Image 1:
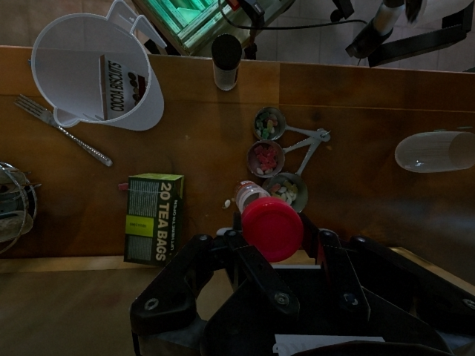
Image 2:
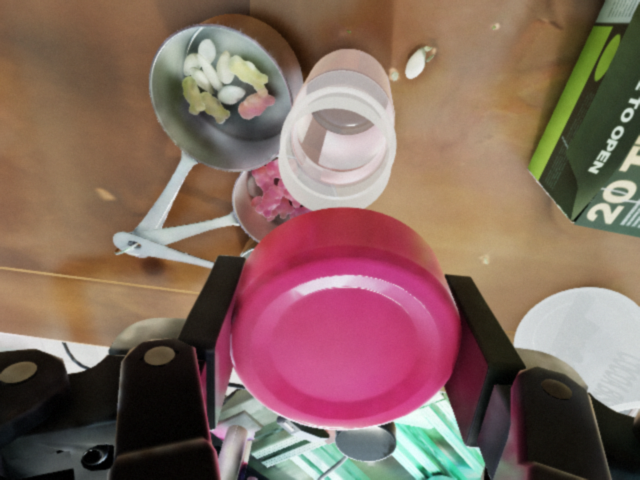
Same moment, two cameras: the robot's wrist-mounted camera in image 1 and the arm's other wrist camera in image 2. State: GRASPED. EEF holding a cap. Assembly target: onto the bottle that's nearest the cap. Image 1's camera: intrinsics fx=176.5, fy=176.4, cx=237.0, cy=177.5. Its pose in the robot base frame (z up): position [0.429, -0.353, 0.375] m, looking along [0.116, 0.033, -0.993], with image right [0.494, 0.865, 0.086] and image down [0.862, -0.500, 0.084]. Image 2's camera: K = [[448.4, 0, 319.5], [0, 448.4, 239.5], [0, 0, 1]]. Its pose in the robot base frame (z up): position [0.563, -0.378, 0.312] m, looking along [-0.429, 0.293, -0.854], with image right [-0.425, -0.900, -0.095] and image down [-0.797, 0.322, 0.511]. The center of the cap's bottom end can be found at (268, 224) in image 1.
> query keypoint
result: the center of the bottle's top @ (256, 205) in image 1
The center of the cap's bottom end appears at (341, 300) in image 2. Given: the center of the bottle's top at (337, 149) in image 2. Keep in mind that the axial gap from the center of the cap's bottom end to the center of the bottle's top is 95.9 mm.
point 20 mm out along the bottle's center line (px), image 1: (259, 209)
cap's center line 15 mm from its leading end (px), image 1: (271, 231)
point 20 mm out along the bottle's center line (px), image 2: (334, 166)
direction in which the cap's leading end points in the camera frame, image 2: [0.01, -0.47, 0.88]
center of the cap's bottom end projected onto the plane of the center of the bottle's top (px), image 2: (353, 164)
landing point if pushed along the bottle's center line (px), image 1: (251, 201)

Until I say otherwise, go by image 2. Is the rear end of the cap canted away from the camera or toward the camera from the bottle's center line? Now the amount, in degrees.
toward, 3°

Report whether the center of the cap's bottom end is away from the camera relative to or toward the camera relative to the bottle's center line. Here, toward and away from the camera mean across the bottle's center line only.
away

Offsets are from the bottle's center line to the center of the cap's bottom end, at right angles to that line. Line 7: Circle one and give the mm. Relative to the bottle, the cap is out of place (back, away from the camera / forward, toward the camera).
Back, away from the camera, 6 mm

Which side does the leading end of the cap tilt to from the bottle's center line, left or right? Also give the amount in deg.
left, 5°

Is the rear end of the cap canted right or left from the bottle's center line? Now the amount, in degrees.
right, 5°
